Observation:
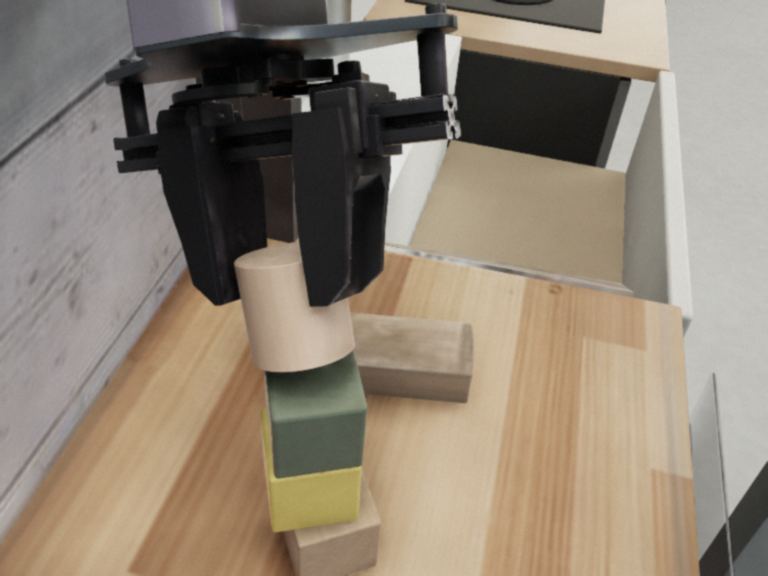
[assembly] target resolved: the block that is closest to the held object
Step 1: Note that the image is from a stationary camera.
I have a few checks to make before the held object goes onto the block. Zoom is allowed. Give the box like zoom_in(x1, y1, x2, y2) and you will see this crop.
zoom_in(140, 190, 410, 460)
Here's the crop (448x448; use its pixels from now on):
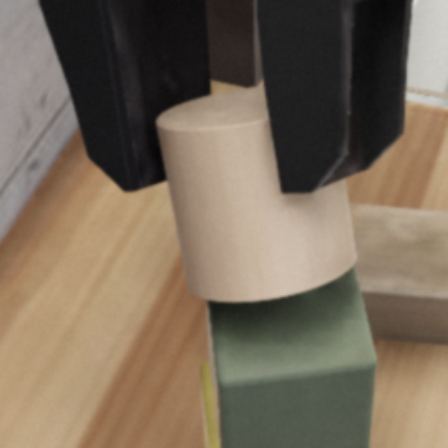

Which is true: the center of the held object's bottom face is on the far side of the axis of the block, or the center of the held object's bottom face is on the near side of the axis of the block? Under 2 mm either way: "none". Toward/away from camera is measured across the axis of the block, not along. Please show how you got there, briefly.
Leading end at (272, 269), block at (287, 307)
Gap along the axis ≈ 8.0 mm
Pushed straight on, it lands at (272, 301)
Its miss has a component of 6.5 px to the far side
Scale that way ≈ 4.39 px/mm
Offset = 6.5 / 4.39 = 1.5 mm
So: none

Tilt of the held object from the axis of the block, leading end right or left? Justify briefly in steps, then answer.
Leading end at (272, 269)
20 mm back along its center line: (251, 154)
If it were straight, that would be at (271, 181)
The difference has a component of 20.1 px left
At about 6.3 px/mm, that's 20.1 / 6.3 = 3.2 mm
Its back end leans asin(3.2 / 20) = 9° that way, so its leading end points right
So: right

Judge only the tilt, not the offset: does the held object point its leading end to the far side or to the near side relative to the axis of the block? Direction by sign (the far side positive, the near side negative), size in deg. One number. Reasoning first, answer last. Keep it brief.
If it were straight, the held object would be seen about 43° from end-on
It's seen about 71° from end-on
Its back end leans 71 - 43 = 28° to the far side, so its leading end points to the near side
So: -28

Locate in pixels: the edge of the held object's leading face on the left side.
(187, 283)

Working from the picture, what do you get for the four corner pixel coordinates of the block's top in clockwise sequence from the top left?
(202, 256), (350, 241), (379, 362), (217, 382)

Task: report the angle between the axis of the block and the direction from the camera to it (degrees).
42°

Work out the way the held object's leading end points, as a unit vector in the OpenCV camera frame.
[0.14, 0.96, 0.26]
